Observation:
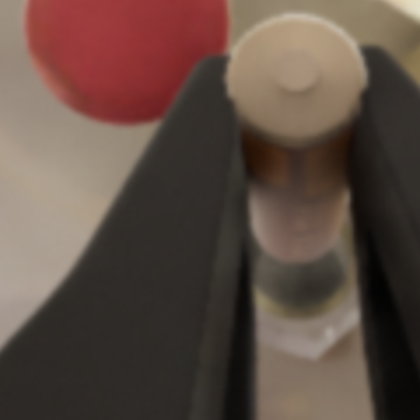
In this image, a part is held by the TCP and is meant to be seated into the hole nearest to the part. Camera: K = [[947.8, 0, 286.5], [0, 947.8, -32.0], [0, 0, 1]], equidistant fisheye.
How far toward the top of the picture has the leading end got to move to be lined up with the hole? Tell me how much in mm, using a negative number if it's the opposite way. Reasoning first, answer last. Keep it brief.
Leading end at (297, 221), hole at (298, 259)
Gap along the axis ≈ 30.9 mm
Pushed straight in, it lands at (297, 281)
Its miss has a component of 21.1 px toward the bottom of the picture
Scale that way ≈ 6.57 px/mm
Offset = 21.1 / 6.57 = 3.2 mm
Answer: 3.2

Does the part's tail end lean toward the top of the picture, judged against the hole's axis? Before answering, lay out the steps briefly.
Leading end at (297, 221)
30 mm back along its center line: (296, 136)
If it were straight, that would be at (295, 122)
The difference has a component of 13.4 px toward the bottom of the picture
At about 10.78 px/mm, that's 13.4 / 10.78 = 1.2 mm
Its tail end leans asin(1.2 / 30) = 2° that way, so its leading end points toward the top of the picture
Answer: No

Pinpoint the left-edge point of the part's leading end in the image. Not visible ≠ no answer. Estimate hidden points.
(252, 221)

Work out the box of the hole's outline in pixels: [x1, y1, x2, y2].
[248, 212, 349, 308]

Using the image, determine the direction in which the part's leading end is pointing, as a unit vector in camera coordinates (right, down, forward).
[0.01, 0.49, 0.87]
